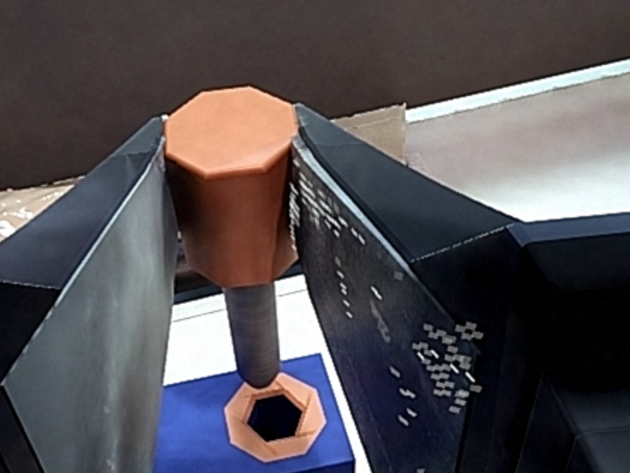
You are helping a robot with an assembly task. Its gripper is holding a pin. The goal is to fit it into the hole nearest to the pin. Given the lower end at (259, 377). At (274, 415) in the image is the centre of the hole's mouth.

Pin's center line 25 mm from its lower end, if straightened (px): (249, 305)
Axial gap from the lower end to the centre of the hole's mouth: 9.5 mm

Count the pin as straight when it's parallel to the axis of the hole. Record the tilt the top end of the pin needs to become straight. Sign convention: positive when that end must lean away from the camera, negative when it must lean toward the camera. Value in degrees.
3°

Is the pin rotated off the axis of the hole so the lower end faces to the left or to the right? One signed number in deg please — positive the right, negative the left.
-1

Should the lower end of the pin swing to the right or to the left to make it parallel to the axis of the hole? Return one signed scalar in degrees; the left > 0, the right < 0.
-1

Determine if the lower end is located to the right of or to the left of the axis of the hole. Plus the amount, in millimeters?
2.0 mm left

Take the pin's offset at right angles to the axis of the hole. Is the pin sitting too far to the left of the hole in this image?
Yes

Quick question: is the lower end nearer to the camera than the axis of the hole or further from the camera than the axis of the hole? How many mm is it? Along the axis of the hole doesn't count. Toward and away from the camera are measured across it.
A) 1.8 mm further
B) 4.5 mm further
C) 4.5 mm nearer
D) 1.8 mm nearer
B

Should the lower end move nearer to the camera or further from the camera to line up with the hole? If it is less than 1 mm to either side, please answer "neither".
Nearer
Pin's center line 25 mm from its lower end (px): (251, 310)
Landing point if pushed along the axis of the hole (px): (263, 400)
